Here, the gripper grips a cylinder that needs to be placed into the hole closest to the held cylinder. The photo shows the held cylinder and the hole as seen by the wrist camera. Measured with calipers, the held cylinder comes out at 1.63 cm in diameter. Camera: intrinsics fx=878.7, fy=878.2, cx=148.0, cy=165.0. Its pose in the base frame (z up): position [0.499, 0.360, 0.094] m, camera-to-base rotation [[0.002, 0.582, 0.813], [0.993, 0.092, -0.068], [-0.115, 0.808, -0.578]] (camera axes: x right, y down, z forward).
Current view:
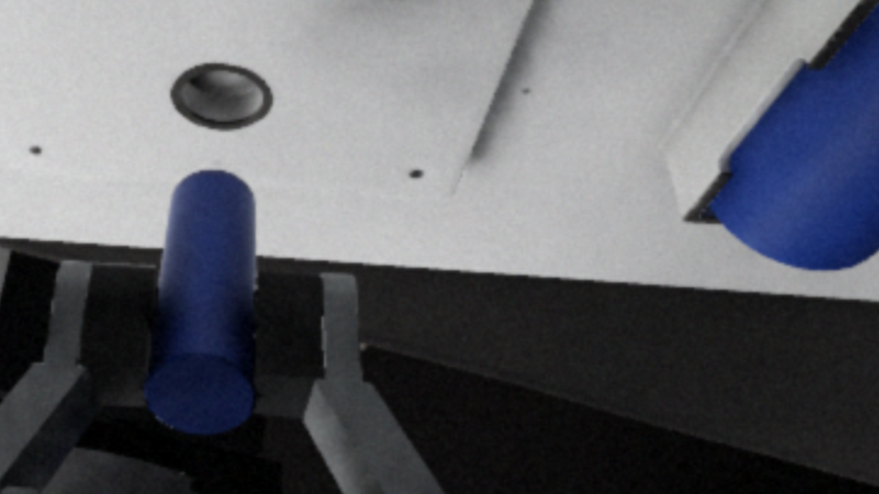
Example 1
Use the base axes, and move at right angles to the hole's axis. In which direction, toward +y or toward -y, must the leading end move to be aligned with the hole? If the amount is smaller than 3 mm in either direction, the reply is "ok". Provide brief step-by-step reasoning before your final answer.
Move to the right ≈ 0.0 mm, along [-0.01, 1.00, 0.00]
Move further from the camera ≈ 5.0 mm, along [1.00, 0.01, 0.00]
y: 0.0 × 1.0 + 5.0 × 0.01 = 0.0 mm
Final answer: ok
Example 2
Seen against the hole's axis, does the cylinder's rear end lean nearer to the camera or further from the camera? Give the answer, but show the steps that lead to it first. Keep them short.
If it were straight, the cylinder would be seen about 57° from end-on
It's seen about 34° from end-on
Its rear end leans 57 - 34 = 23° nearer to the camera, so its leading end points further from the camera
Final answer: nearer
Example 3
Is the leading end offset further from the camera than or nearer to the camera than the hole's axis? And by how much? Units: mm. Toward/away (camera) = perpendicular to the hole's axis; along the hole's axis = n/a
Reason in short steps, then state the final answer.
Leading end at (212, 204), hole at (221, 98)
Gap along the axis ≈ 30.7 mm
Pushed straight in, it lands at (223, 83)
Its miss has a component of 15.3 px nearer to the camera
Scale that way ≈ 3.06 px/mm
Offset = 15.3 / 3.06 = 5.0 mm
Final answer: 5.0 mm nearer
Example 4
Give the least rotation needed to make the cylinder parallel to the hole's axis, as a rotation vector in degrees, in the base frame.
[0, 23, 0]
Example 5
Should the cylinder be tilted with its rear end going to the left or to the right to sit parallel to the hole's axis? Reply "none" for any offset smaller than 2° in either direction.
none
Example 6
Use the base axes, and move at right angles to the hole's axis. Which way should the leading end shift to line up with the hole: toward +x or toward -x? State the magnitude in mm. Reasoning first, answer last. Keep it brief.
Move to the right ≈ 0.0 mm, along [-0.01, 1.00, 0.00]
Move further from the camera ≈ 5.0 mm, along [1.00, 0.01, 0.00]
x: 0.0 × -0.01 + 5.0 × 1.0 = 5.0 mm
Final answer: 5.0 mm +x
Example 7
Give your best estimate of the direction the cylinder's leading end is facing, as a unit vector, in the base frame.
[0.39, -0.01, -0.92]
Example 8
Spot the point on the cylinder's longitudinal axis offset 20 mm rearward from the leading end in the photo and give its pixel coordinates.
(208, 268)
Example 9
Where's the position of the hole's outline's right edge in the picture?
(263, 101)
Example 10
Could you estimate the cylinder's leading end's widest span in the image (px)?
85
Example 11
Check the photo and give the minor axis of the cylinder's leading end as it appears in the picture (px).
70
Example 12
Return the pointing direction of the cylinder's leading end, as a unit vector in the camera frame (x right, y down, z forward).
[0.10, -0.52, 0.85]
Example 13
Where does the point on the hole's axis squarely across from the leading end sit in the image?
(211, 218)
